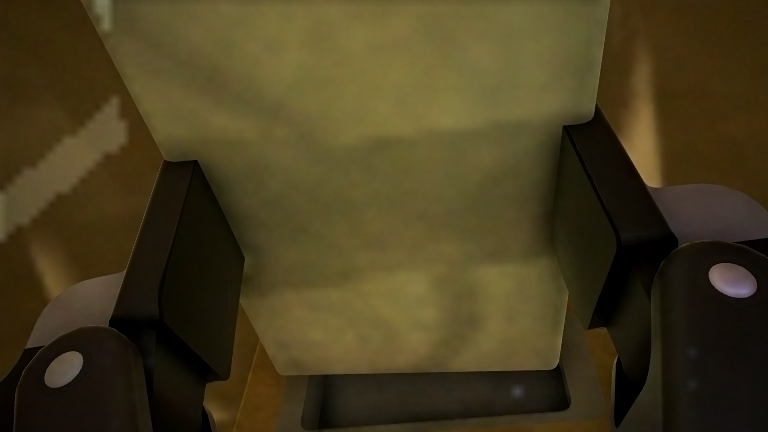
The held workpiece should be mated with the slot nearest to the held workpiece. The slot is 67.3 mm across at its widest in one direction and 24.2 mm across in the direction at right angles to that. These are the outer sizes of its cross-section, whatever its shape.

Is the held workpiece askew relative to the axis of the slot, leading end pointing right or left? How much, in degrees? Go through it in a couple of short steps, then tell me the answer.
Leading end at (413, 335)
50 mm back along its center line: (383, 173)
If it were straight, that would be at (348, 182)
The difference has a component of 35.0 px right
At about 5.41 px/mm, that's 35.0 / 5.41 = 6.5 mm
Its tail end leans asin(6.5 / 50) = 7° that way, so its leading end points left
Final answer: left, 7°
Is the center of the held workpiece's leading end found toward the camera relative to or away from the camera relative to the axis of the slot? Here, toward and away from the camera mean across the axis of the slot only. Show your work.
Leading end at (413, 335), slot at (426, 375)
Gap along the axis ≈ 11.9 mm
Pushed straight in, it lands at (424, 361)
Its miss has a component of 14.2 px away from the camera
Scale that way ≈ 3.36 px/mm
Offset = 14.2 / 3.36 = 4.2 mm
Final answer: away
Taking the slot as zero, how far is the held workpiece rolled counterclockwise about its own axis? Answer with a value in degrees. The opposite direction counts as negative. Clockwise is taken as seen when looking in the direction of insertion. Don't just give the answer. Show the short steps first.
Across its leading end, its midline runs from (287, 339) to (549, 331)
Matched to the slot, that would run from (287, 340) to (549, 330)
So it's rolled about 0°
Final answer: 0
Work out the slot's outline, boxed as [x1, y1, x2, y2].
[298, 321, 573, 431]
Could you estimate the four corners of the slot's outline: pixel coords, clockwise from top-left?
(314, 349), (552, 321), (573, 410), (298, 431)
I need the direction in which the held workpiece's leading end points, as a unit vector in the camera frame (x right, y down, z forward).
[0.15, 0.75, 0.64]
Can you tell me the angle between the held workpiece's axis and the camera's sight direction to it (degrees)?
36°
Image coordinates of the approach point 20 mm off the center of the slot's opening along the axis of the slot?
(407, 331)
